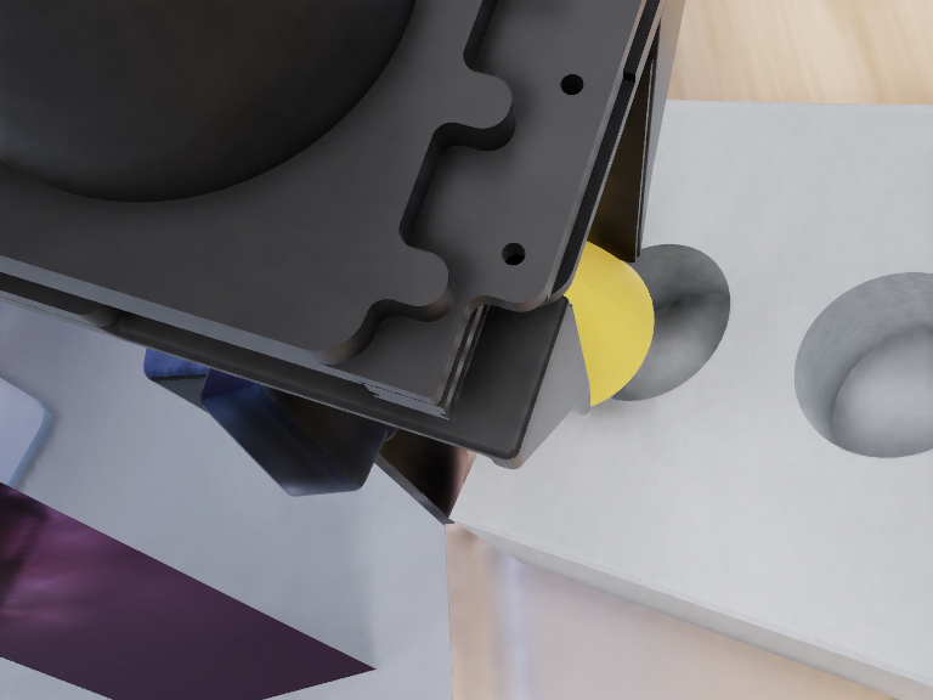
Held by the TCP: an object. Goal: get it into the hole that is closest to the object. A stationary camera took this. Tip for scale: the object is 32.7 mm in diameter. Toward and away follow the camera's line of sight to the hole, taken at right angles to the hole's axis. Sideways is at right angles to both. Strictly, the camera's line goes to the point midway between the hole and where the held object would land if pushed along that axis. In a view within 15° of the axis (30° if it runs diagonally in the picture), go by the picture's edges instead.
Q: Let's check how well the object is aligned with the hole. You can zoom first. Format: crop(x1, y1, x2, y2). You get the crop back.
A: crop(450, 140, 840, 530)
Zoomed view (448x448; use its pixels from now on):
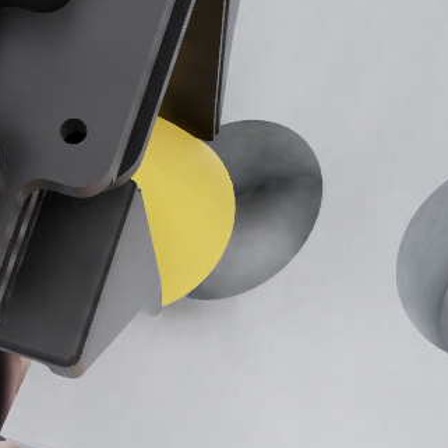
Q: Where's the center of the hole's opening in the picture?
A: (226, 207)
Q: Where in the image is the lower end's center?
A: (143, 220)
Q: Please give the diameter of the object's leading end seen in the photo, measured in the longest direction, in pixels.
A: 195
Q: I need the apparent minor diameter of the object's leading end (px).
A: 167
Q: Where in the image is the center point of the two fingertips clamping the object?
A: (148, 216)
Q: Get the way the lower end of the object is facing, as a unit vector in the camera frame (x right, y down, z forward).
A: [0.45, 0.33, 0.83]
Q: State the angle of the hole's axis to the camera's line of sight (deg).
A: 39
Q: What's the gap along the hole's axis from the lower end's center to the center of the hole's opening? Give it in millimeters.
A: 7.4 mm
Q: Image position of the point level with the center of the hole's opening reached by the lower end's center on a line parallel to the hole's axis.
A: (163, 239)
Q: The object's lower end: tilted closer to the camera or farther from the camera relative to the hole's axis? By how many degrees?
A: 10° farther
